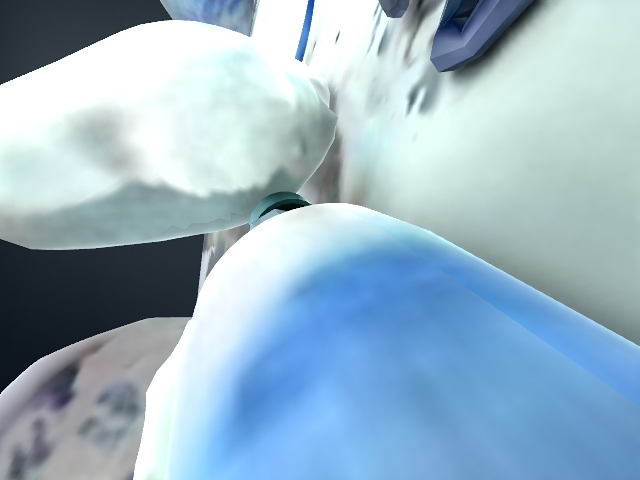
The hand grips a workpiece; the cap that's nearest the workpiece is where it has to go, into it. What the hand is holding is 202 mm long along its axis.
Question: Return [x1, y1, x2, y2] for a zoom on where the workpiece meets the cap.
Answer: [170, 160, 430, 420]
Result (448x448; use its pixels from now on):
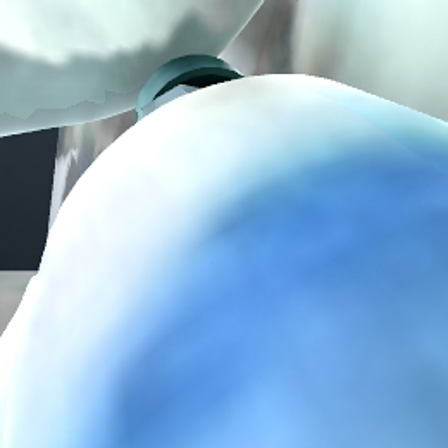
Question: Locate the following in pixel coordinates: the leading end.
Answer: [187, 137]
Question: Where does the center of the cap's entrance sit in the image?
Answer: [207, 129]
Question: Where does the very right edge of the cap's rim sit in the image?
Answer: [261, 121]
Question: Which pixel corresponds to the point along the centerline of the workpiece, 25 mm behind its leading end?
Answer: [213, 185]
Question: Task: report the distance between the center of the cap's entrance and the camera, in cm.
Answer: 12.6 cm
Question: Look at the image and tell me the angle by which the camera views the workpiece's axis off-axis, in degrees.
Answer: 27
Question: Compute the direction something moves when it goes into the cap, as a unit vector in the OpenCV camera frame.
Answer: [-0.36, -0.39, 0.85]
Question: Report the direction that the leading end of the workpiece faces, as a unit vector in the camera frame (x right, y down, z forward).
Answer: [-0.35, -0.40, 0.85]
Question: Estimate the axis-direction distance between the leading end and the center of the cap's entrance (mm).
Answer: 3
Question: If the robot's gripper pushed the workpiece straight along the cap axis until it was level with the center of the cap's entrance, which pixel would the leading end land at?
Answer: [185, 133]
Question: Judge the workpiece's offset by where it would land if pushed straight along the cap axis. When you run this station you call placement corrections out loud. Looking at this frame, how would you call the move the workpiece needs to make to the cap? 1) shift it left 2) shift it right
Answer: 2
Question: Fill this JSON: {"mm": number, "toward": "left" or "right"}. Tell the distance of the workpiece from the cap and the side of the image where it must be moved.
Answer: {"mm": 6, "toward": "right"}
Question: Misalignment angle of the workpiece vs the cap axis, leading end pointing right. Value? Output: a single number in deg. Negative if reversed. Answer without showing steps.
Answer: 1
